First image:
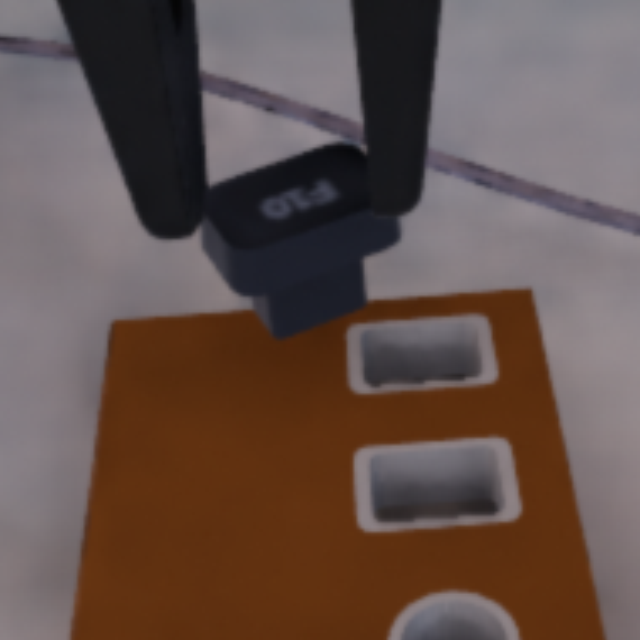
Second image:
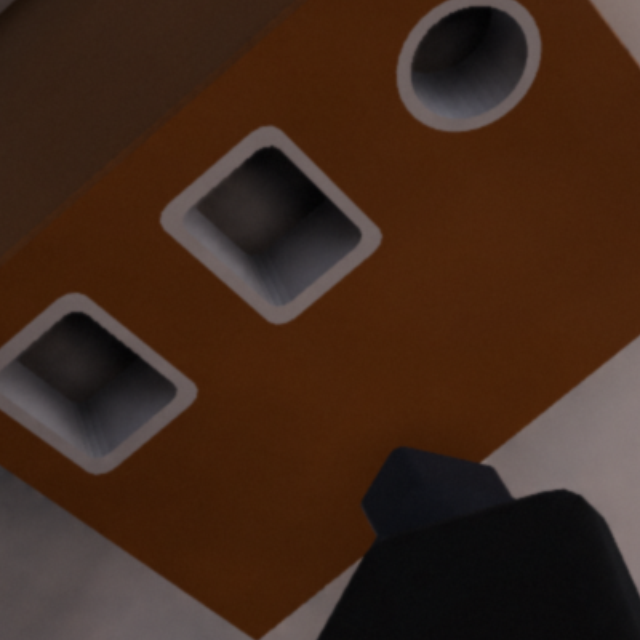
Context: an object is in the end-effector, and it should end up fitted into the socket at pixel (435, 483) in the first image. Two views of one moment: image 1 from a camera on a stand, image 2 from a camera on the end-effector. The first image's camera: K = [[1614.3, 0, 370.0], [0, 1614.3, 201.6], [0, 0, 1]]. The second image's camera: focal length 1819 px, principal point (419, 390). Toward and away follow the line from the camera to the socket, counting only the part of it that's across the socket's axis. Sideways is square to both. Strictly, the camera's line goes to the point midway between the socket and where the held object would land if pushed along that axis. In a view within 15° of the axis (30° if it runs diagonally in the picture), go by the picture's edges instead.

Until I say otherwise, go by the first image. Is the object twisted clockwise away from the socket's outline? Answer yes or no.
No
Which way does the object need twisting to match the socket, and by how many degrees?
Clockwise, 23.7°
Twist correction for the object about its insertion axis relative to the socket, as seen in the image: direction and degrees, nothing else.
clockwise 23.7°
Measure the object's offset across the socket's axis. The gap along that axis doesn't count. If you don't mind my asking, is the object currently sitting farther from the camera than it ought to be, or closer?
farther
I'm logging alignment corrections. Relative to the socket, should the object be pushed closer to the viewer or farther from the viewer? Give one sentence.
It should be pushed closer to the viewer.
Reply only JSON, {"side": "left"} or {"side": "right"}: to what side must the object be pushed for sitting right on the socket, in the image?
{"side": "right"}
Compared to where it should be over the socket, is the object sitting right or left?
left
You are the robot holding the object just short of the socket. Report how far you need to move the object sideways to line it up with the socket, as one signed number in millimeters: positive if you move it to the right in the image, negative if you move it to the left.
+10 mm
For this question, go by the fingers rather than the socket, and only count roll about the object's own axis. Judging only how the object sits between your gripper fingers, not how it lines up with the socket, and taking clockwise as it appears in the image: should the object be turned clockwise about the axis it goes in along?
Yes
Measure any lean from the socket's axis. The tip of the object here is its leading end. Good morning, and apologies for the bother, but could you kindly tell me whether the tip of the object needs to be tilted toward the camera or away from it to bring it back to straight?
Toward
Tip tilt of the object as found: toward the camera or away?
As found, the tip is tilted 1.6° away from the camera.
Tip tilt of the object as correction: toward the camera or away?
As correction, the tip should be tilted 1.6° toward the camera.
